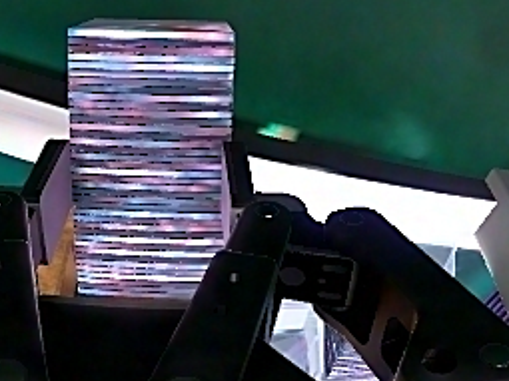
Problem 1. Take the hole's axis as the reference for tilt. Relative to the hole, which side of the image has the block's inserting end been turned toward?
Left
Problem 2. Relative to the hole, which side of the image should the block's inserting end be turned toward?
Right
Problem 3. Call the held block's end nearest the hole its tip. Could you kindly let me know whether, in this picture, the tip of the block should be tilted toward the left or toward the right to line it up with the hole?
The tip should be tilted toward the right.
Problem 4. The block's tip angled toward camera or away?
toward
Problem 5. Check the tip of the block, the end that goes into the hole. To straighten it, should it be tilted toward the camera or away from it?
Away from it
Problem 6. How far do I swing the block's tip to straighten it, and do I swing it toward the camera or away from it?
21°, away from the camera
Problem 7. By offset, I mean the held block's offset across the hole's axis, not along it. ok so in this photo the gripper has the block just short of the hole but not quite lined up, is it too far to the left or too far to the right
too far to the right
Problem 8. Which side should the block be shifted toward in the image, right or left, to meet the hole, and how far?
Left, 11.5 mm
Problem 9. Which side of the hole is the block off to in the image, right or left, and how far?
Right, 11.5 mm
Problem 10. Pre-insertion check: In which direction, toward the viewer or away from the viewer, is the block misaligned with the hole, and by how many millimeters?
Away from the viewer, 3.1 mm
